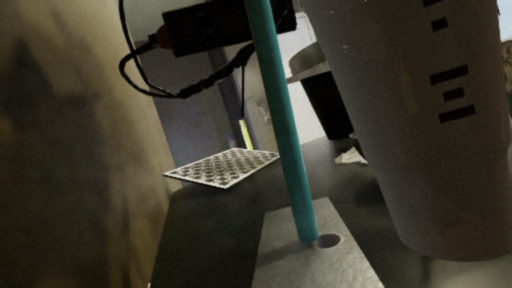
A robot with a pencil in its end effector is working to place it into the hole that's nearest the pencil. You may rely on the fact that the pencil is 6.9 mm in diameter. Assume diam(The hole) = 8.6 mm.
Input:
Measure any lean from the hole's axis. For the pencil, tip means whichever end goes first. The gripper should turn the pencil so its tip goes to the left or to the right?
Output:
So the tip goes to the right.

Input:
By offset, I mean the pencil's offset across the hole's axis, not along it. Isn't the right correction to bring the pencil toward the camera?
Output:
Yes

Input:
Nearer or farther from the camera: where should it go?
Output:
nearer

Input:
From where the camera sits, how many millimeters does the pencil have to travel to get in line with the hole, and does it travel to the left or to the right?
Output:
5.4 mm, to the right

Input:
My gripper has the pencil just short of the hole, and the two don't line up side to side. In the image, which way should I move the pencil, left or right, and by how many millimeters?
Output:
Right, 5.4 mm

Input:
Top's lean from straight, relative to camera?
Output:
4.1° toward the camera.

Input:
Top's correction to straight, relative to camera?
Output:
4.1° away from the camera.

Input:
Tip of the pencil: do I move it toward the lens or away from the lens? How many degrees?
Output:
Toward the lens, 4.1°
